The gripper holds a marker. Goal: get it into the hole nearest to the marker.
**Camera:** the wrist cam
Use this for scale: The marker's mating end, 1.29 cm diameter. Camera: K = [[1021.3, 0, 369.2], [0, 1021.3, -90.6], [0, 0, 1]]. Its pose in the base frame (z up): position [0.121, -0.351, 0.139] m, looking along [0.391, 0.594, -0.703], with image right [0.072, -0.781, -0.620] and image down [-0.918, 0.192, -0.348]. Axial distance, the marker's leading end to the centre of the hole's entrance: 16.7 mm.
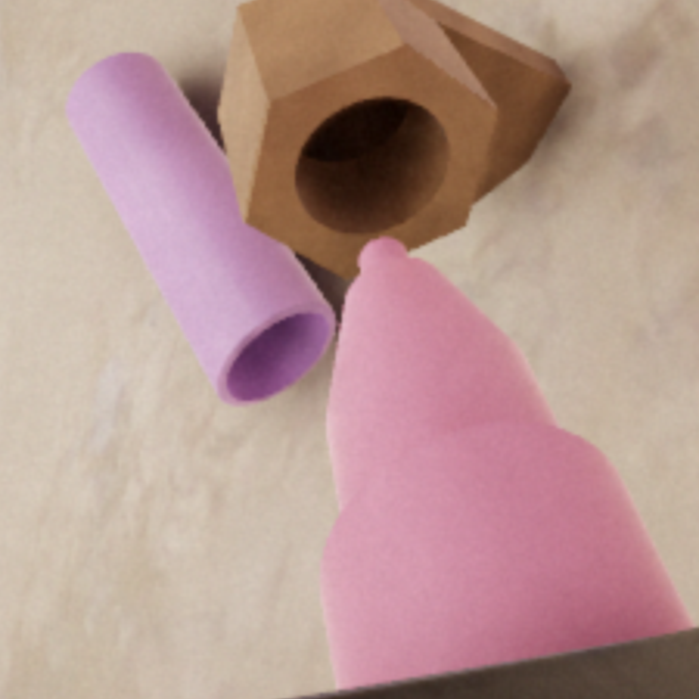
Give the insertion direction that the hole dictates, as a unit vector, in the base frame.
[0.65, 0.67, -0.35]
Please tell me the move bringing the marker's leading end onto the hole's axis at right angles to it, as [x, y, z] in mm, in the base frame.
[-1.2, -1.2, -4.5]
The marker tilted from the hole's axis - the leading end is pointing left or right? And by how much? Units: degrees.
Right, 3°
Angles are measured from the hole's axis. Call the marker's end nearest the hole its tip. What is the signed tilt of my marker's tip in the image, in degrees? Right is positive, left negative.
3°
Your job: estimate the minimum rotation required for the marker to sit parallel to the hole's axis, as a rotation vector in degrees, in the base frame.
[4, -4, 0]
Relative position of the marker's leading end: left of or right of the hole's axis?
Left
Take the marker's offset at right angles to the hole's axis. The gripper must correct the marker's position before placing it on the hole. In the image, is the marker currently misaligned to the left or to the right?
To the left
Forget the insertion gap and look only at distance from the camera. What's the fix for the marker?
Move it away from the camera.
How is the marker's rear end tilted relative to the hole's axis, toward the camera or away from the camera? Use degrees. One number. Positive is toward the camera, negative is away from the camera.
5
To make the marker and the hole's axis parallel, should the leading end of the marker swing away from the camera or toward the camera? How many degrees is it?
Toward, 5°
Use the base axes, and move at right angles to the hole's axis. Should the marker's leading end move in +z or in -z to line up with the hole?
-z
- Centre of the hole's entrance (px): (373, 167)
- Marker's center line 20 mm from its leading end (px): (435, 419)
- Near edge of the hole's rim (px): (347, 105)
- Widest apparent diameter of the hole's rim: 161 px
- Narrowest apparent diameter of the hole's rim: 129 px
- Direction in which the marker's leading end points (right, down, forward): [-0.19, -0.29, 0.94]
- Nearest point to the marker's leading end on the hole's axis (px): (420, 270)
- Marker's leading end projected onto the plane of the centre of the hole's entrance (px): (338, 149)
